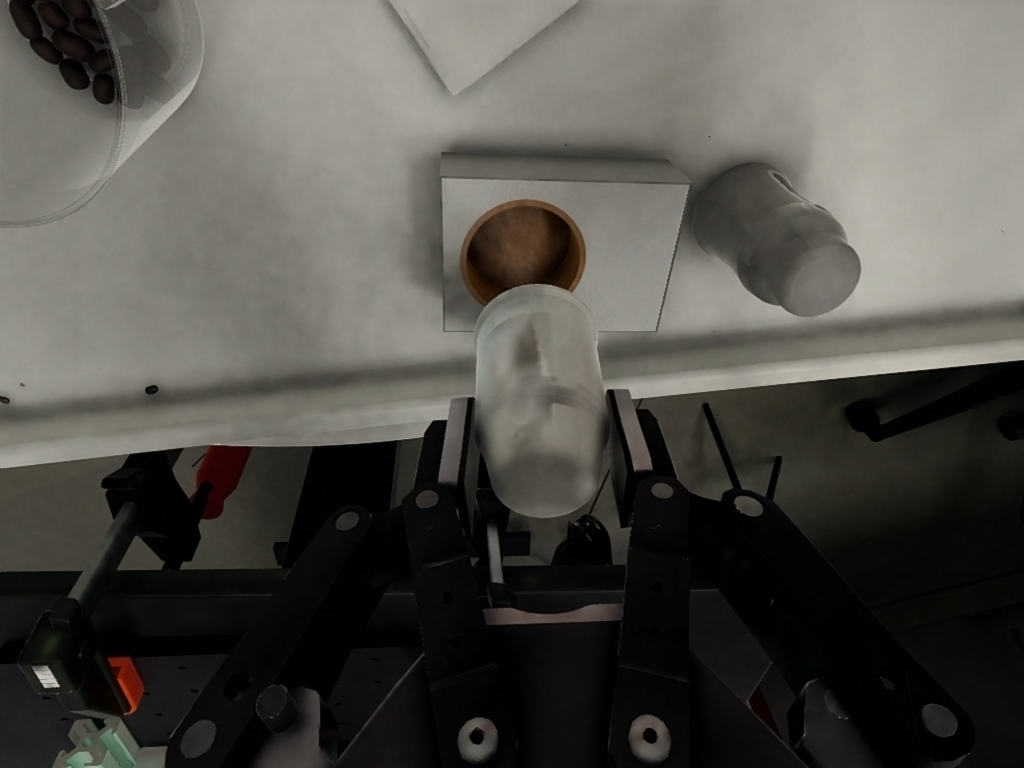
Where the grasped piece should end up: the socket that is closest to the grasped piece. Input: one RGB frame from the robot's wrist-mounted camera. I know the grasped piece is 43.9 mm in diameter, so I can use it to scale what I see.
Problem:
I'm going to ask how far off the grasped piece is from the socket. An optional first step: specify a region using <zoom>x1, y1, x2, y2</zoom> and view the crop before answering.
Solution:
<zoom>300, 130, 700, 530</zoom>
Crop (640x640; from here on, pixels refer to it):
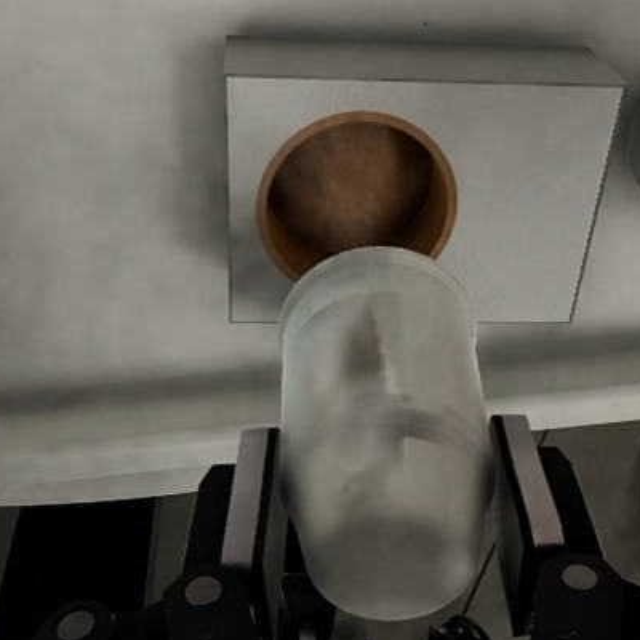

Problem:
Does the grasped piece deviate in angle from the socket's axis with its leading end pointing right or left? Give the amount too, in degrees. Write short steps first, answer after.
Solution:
Leading end at [376, 331]
50 mm back along its center line: [387, 486]
If it were straight, that would be at [410, 479]
The difference has a component of 23.9 px left
At about 5.55 px/mm, that's 23.9 / 5.55 = 4.3 mm
Its back end leans asin(4.3 / 50) = 5° that way, so its leading end points right
Final answer: right, 5°

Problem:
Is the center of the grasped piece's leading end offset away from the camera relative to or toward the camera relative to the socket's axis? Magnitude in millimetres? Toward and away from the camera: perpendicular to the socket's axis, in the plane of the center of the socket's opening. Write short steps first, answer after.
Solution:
Leading end at [376, 331], socket at [357, 211]
Gap along the axis ≈ 33.9 mm
Pushed straight in, it lands at [360, 260]
Its miss has a component of 48.4 px away from the camera
Scale that way ≈ 3.64 px/mm
Offset = 48.4 / 3.64 = 13.3 mm
Final answer: away, 13.3 mm

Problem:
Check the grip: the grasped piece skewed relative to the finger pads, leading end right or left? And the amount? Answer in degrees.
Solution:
0°
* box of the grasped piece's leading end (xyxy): [278, 244, 475, 408]
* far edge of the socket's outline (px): [375, 289]
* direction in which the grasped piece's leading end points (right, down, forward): [-0.01, -0.62, 0.78]
